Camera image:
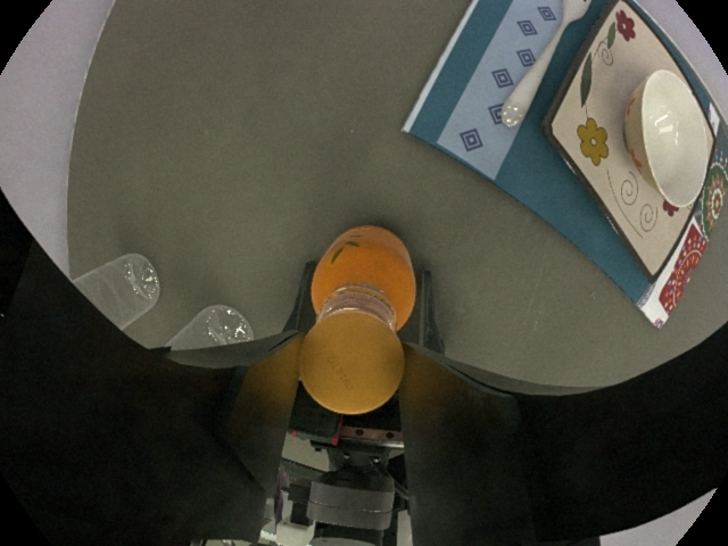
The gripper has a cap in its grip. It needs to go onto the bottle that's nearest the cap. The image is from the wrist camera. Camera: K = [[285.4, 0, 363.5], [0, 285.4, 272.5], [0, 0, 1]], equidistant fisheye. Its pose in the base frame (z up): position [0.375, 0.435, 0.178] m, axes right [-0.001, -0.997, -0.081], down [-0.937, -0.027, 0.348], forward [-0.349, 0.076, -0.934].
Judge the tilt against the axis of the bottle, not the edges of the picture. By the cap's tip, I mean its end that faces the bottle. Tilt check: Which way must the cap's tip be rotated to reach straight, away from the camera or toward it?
The tip must be rotated 28° toward the camera.

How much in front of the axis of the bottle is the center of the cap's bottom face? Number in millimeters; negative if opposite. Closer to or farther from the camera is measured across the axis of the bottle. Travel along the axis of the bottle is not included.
0

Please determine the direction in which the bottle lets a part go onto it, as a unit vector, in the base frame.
[0.00, 0.00, -1.00]

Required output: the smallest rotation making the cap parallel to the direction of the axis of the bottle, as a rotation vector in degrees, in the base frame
[-9, -26, 0]

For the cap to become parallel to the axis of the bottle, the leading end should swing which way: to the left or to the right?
Right

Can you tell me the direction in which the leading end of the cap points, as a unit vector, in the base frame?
[-0.44, 0.15, -0.88]

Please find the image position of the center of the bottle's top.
(353, 341)

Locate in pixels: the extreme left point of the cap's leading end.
(302, 349)

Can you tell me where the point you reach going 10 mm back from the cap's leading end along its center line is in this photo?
(351, 364)

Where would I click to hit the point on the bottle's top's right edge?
(391, 348)

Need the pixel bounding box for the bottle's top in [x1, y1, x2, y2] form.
[315, 307, 391, 370]

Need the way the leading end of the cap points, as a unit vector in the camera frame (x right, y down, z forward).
[-0.08, 0.10, 0.99]

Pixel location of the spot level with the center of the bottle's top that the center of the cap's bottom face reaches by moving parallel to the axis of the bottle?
(354, 341)
